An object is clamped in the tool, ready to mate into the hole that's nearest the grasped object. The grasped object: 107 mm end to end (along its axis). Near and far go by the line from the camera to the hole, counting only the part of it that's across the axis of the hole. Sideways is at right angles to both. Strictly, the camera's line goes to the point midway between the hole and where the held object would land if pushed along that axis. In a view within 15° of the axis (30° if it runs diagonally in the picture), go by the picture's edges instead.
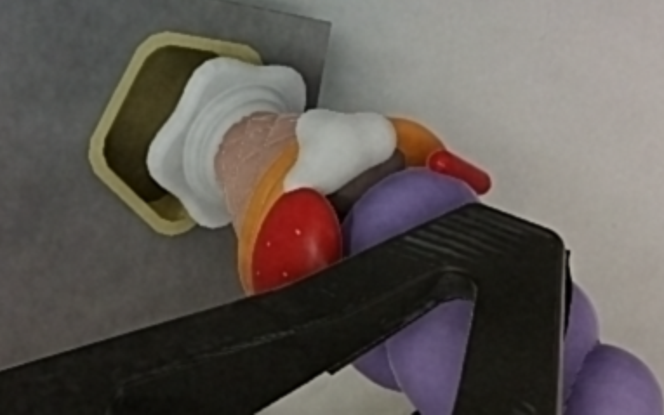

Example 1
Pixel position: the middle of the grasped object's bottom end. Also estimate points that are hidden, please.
[230, 137]

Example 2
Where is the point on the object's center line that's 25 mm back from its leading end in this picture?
[293, 183]

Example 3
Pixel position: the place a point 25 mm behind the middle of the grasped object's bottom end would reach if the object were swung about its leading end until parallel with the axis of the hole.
[295, 164]

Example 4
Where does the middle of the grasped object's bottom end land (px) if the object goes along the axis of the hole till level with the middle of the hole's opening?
[214, 130]

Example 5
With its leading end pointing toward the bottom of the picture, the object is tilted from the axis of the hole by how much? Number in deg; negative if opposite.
-9

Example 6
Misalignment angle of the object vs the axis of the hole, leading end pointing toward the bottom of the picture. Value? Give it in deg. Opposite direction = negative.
-9

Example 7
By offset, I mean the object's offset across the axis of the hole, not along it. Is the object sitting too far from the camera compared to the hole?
Yes

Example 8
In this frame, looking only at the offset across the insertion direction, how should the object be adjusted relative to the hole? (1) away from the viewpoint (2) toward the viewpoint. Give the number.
2
